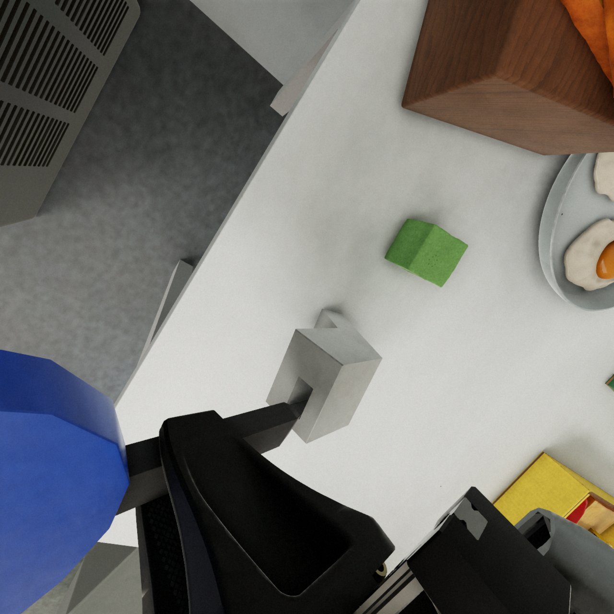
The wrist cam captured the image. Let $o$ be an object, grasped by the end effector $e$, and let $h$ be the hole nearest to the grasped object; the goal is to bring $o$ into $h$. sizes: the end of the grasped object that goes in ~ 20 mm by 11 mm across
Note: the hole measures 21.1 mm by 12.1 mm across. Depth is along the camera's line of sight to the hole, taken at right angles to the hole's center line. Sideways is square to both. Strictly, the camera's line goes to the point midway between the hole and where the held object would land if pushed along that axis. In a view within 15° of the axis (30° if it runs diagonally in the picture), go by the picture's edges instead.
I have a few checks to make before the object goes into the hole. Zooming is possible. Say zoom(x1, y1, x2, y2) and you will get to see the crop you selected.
zoom(210, 330, 360, 480)
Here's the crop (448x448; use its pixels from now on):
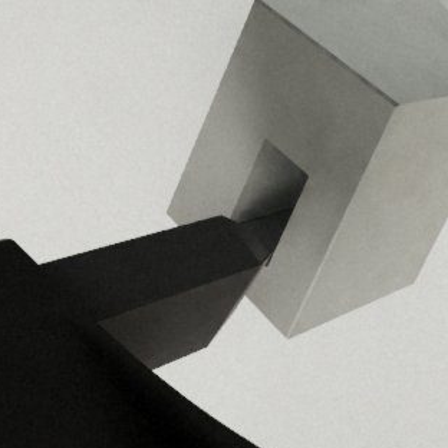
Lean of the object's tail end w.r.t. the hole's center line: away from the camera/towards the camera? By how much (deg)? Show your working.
If it were straight, the object would be seen about 45° from end-on
It's seen about 44° from end-on
Its tail end leans 45 - 44 = 1° towards the camera, so its leading end points away from the camera
So: Towards, 1 degree
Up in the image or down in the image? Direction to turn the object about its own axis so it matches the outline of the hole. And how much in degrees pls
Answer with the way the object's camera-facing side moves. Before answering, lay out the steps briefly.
Across its leading end, its midline runs from (235, 256) to (256, 283)
Matched to the hole, that would run from (234, 258) to (257, 281)
So it's rolled about 8° down in the image
So: Up, 8 degrees
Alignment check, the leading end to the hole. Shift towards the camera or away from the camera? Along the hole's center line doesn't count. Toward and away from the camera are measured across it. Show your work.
Leading end at (245, 269), hole at (266, 202)
Gap along the axis ≈ 14.0 mm
Pushed straight in, it lands at (297, 252)
Its miss has a component of 16.7 px towards the camera
Scale that way ≈ 3.99 px/mm
Offset = 16.7 / 3.99 = 4.2 mm
So: Away
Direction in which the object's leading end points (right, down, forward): [0.63, 0.04, 0.78]
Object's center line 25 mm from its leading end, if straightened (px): (134, 307)
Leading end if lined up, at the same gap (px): (214, 216)
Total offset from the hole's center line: 11.0 mm
